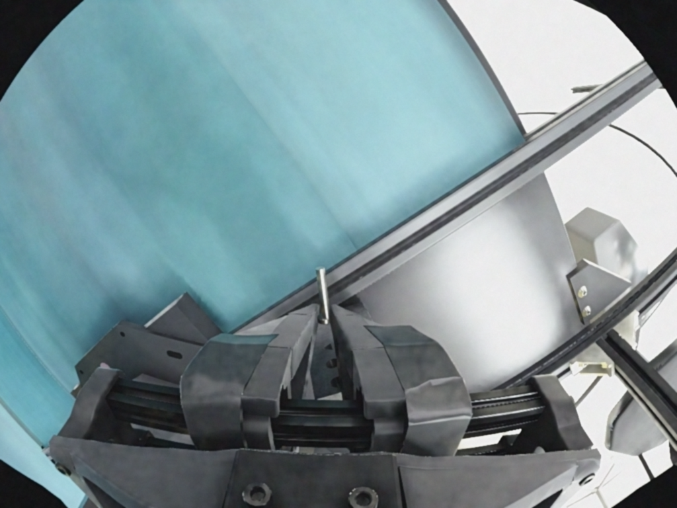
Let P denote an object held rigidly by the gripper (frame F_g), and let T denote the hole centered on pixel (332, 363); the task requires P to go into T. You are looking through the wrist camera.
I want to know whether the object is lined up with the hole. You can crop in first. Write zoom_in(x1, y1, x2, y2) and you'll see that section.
zoom_in(240, 230, 390, 380)
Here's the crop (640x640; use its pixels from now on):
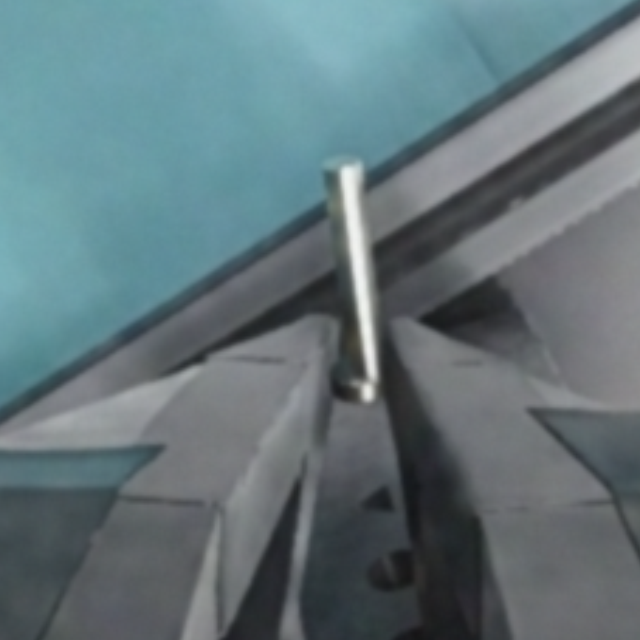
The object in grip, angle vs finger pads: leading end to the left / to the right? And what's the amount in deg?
7.1 degrees right
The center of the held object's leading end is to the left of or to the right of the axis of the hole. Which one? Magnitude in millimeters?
2.7 mm right
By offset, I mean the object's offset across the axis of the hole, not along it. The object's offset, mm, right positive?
2.7 mm
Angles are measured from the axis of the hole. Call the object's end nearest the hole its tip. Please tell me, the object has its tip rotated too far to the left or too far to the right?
Too far to the left.
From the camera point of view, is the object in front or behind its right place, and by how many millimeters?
Behind, 6.1 mm
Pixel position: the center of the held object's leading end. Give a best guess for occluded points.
(360, 389)
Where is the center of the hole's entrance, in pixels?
(395, 570)
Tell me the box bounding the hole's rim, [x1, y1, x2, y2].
[365, 550, 426, 590]
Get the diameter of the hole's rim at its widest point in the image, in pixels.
63
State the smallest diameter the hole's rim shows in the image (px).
38
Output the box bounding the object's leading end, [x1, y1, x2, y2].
[331, 374, 390, 405]
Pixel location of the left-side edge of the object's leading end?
(331, 395)
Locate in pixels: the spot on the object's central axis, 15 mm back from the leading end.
(344, 273)
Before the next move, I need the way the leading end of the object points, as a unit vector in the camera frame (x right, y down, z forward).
[0.10, 0.94, 0.33]
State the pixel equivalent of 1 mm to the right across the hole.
8.5
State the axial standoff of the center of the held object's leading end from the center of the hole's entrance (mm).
21.6
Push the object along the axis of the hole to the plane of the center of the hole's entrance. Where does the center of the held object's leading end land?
(407, 534)
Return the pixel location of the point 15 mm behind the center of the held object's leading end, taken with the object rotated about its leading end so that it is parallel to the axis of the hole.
(325, 276)
